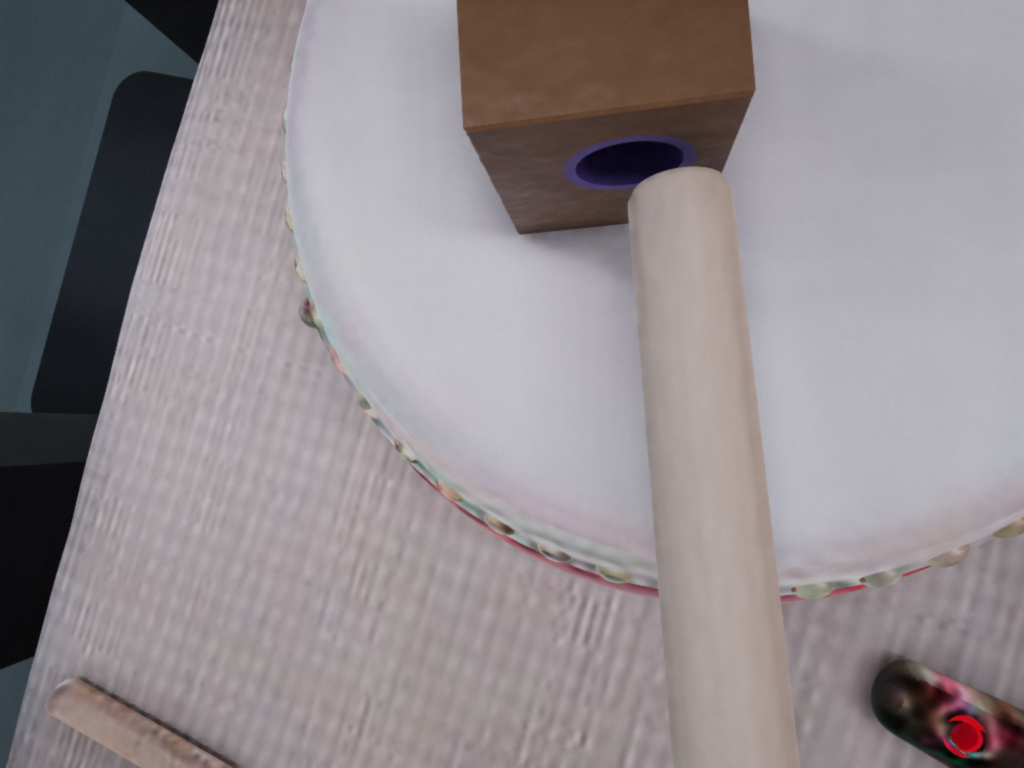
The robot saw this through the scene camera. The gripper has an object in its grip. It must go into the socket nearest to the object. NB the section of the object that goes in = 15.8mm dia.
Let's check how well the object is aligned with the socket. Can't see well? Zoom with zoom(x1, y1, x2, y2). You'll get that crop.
zoom(380, 130, 860, 610)
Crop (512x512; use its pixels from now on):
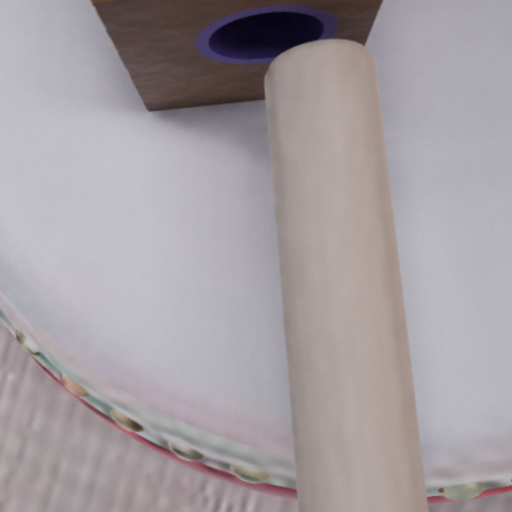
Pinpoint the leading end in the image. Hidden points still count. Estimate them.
[317, 61]
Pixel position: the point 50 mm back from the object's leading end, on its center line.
[352, 412]
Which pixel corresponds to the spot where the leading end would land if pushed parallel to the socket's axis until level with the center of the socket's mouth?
[315, 27]
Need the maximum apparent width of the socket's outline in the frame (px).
116 px
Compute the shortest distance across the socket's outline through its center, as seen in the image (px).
45 px
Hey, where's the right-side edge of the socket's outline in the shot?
[324, 28]
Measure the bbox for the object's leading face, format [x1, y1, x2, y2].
[264, 33, 372, 85]
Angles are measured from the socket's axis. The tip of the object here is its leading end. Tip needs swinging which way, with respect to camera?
Toward the camera.
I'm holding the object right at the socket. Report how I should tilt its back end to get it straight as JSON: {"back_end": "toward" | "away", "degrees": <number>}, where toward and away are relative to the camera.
{"back_end": "away", "degrees": 7}
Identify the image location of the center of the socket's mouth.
[265, 37]
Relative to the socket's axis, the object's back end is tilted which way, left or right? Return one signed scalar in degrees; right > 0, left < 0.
1
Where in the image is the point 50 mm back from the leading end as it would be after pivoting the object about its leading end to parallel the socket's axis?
[344, 409]
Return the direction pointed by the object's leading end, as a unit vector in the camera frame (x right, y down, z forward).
[-0.04, -0.98, 0.20]
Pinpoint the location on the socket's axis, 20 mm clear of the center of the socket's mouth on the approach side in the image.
[274, 169]
